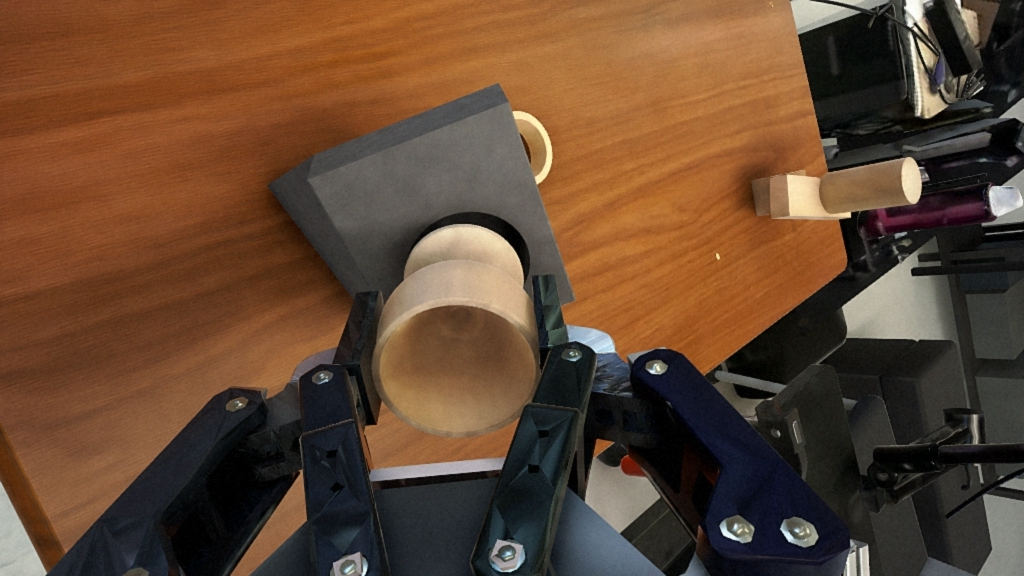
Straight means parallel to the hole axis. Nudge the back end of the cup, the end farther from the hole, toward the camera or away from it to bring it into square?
Away from it
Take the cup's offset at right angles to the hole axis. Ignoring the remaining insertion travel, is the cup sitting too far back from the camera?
No.
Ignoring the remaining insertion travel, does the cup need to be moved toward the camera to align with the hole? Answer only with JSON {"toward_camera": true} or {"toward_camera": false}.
{"toward_camera": false}
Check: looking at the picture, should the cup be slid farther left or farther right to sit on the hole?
Farther right
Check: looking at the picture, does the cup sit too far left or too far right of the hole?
Too far left
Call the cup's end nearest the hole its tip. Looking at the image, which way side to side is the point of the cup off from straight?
Right
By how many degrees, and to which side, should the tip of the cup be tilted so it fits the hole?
6° to the left
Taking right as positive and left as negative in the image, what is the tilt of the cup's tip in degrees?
6°
